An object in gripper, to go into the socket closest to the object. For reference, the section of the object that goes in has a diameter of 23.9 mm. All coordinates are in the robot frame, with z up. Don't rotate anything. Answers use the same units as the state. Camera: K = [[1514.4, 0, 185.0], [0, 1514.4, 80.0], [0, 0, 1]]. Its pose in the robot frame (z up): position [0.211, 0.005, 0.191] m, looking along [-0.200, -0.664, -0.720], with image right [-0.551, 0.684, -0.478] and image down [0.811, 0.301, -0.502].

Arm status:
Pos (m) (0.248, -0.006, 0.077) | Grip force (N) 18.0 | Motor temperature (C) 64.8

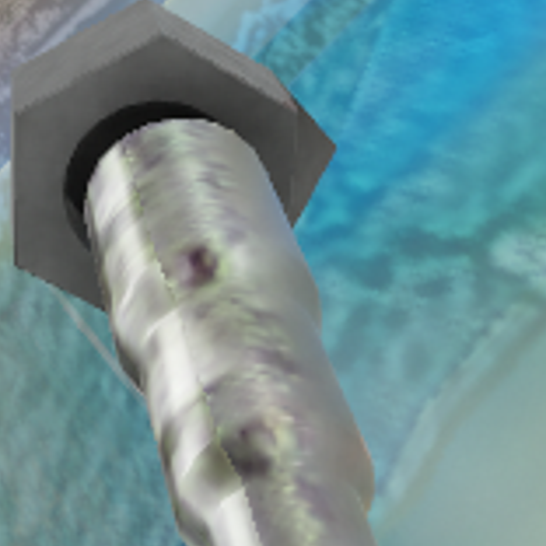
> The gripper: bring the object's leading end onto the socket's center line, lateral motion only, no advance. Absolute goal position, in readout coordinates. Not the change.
(0.251, -0.007, 0.076)
